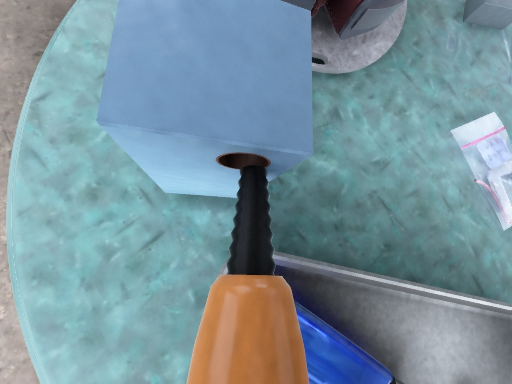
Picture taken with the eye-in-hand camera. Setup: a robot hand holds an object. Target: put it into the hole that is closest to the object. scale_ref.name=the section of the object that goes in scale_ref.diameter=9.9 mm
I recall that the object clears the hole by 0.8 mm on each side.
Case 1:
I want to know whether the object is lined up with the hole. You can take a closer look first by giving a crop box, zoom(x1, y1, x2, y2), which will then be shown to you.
zoom(130, 110, 350, 330)
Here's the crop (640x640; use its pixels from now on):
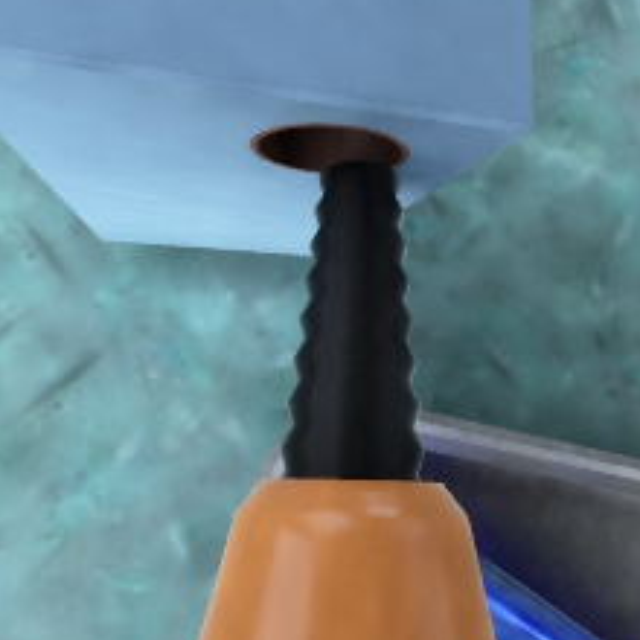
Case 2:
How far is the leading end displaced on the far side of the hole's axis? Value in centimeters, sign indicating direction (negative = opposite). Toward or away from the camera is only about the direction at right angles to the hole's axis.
0.25
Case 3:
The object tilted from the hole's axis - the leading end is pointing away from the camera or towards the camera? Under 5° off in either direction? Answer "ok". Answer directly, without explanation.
away
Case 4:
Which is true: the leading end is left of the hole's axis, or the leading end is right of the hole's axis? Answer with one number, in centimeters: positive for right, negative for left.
0.25
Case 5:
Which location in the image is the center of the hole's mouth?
[330, 152]
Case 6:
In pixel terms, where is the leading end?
[360, 176]
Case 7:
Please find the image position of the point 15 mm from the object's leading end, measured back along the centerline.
[355, 356]
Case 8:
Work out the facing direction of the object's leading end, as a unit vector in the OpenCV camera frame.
[0.02, -0.92, 0.39]
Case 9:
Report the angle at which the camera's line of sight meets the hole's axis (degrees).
72
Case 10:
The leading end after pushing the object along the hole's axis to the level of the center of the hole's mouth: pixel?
[360, 163]
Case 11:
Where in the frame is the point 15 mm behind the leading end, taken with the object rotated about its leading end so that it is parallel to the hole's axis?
[353, 360]
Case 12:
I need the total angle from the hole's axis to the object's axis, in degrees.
13
